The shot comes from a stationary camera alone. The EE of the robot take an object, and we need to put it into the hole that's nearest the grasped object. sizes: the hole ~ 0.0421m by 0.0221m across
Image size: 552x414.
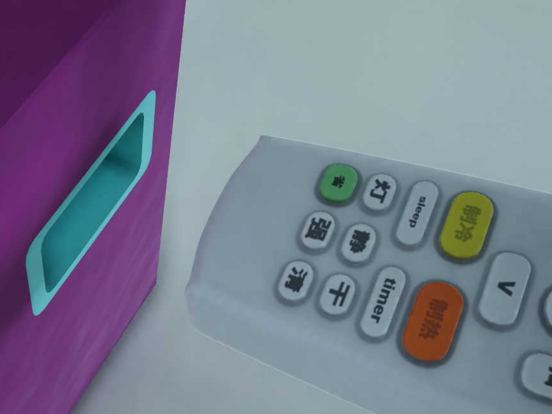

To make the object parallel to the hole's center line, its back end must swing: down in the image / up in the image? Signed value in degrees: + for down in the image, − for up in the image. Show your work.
Leading end at [215, 228]
50 mm back along its center line: [472, 310]
If it were straight, that would be at [456, 342]
The difference has a component of 34.8 px up in the image
At about 5.54 px/mm, that's 34.8 / 5.54 = 6.3 mm
Its back end leans asin(6.3 / 50) = 7° that way, so its leading end points down in the image
So: 7
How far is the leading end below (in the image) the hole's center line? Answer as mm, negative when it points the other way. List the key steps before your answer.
Leading end at [215, 228], hole at [95, 202]
Gap along the axis ≈ 28.8 mm
Pushed straight in, it lands at [92, 169]
Its miss has a component of 28.0 px up in the image
Scale that way ≈ 4.71 px/mm
Offset = 28.0 / 4.71 = 5.9 mm
So: -5.9
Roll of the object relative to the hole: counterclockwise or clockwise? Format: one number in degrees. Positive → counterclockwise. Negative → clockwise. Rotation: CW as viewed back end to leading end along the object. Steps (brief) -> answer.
Across its leading end, its midline runs from [187, 285] to [242, 174]
Matched to the hole, that would run from [187, 280] to [242, 180]
So it's rolled about 7° counterclockwise
So: 7
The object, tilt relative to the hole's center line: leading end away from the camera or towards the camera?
Away
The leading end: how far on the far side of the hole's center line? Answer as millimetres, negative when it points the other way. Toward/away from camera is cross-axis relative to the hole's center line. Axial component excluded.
-11.1
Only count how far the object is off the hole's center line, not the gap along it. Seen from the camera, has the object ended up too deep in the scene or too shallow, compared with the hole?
Too shallow
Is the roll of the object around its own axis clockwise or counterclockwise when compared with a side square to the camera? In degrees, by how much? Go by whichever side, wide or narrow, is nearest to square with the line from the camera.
29° clockwise
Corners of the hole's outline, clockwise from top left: [144, 106], [140, 170], [46, 298], [39, 241]
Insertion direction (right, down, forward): [-0.87, -0.44, 0.22]
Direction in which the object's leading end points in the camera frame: [-0.89, -0.32, 0.31]
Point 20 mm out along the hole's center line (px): [175, 240]
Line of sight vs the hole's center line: 71°
